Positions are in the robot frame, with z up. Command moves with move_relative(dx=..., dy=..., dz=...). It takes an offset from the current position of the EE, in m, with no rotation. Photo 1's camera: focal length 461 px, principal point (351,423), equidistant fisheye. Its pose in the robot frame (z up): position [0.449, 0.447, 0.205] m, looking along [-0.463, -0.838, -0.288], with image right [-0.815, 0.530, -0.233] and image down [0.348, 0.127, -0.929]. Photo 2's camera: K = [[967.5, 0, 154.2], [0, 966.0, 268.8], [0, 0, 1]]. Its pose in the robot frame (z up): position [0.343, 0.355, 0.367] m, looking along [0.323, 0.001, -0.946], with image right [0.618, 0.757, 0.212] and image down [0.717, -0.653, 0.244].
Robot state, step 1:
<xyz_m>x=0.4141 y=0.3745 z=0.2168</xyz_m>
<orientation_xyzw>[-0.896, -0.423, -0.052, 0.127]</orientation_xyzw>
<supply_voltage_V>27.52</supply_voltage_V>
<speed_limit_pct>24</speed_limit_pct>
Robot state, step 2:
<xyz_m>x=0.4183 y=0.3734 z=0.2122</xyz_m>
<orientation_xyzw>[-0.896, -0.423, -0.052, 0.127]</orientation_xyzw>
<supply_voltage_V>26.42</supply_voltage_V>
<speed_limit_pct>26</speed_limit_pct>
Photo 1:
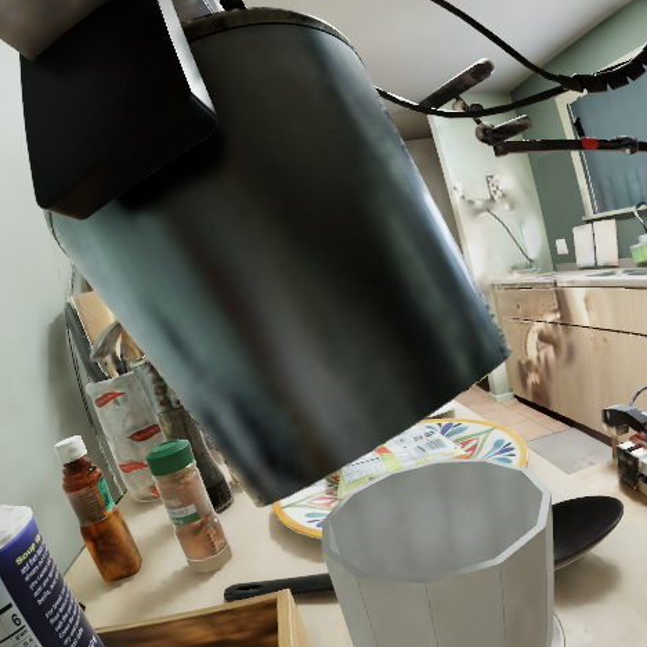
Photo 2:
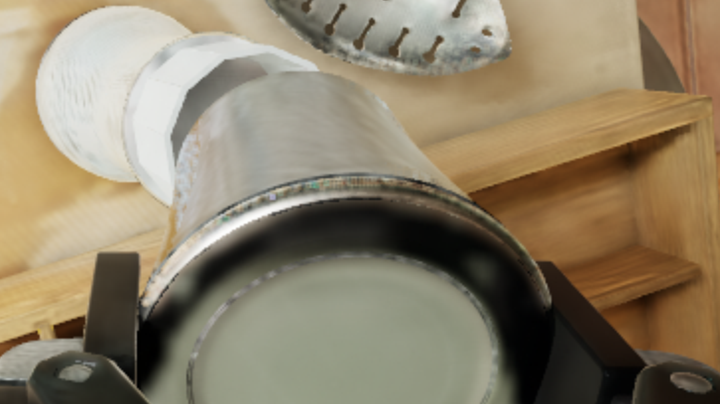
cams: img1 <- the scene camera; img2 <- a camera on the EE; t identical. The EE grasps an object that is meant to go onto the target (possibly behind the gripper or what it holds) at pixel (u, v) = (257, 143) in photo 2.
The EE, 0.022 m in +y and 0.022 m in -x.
move_relative(dx=-0.0220, dy=0.0220, dz=0.0000)
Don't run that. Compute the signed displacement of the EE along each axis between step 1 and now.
x=0.0042 y=-0.0011 z=-0.0046
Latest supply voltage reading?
26.42 V
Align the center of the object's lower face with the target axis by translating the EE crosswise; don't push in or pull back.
move_relative(dx=-0.0053, dy=0.0019, dz=0.0000)
